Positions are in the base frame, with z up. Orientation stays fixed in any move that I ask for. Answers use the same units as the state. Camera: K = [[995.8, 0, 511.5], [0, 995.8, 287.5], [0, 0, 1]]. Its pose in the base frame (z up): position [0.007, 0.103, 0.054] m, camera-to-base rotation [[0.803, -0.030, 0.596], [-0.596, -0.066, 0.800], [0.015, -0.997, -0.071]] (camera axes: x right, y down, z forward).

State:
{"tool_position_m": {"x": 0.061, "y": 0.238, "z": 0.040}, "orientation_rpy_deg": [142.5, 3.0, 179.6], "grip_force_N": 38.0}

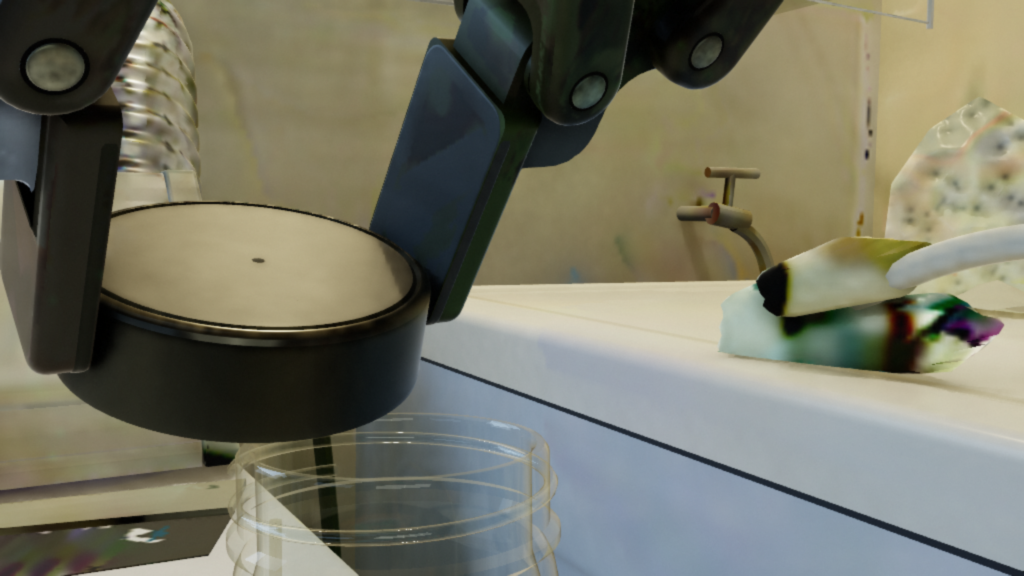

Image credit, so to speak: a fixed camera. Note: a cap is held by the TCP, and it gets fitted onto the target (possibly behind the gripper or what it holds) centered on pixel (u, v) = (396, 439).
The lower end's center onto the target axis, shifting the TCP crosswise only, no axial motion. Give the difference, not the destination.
{"x": 0.018, "y": -0.012, "z": 0.000}
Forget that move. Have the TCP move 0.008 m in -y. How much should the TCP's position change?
{"x": 0.000, "y": -0.008, "z": 0.000}
